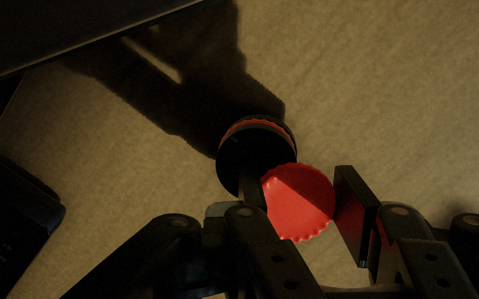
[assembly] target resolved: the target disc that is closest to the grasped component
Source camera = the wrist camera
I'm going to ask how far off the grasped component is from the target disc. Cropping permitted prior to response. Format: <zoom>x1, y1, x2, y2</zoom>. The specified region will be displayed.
<zoom>130, 9, 420, 299</zoom>
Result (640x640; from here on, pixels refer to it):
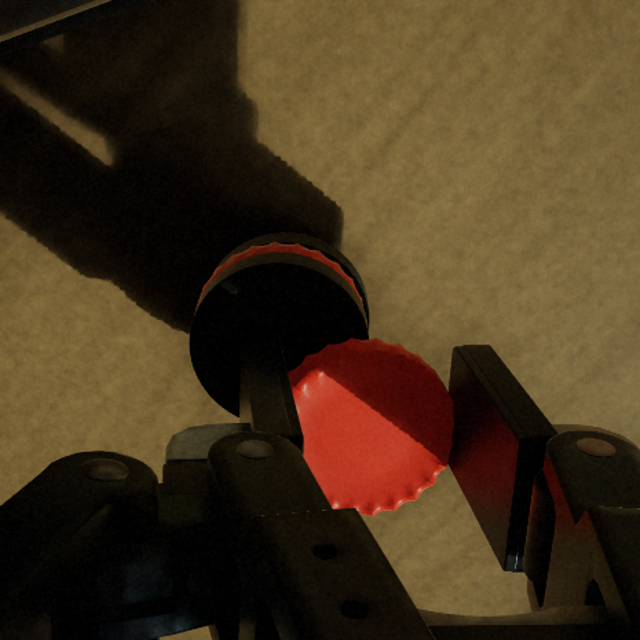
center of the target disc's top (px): (278, 348)
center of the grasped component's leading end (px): (359, 420)
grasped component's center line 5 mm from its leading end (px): (363, 433)
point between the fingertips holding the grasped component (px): (360, 395)
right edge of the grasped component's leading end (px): (448, 417)
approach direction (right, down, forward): [0.08, -0.37, 0.92]
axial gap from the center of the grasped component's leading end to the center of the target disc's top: 4.2 mm
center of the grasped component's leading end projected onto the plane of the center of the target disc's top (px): (358, 409)
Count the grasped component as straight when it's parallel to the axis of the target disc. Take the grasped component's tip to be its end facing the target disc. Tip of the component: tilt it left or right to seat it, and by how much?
Right by 8°
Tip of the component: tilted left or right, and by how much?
Left by 8°
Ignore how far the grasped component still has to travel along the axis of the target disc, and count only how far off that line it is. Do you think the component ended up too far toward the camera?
No
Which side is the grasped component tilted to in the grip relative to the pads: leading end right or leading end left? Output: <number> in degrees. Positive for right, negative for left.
0
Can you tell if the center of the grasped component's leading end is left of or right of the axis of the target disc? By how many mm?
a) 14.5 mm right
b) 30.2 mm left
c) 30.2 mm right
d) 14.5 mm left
a
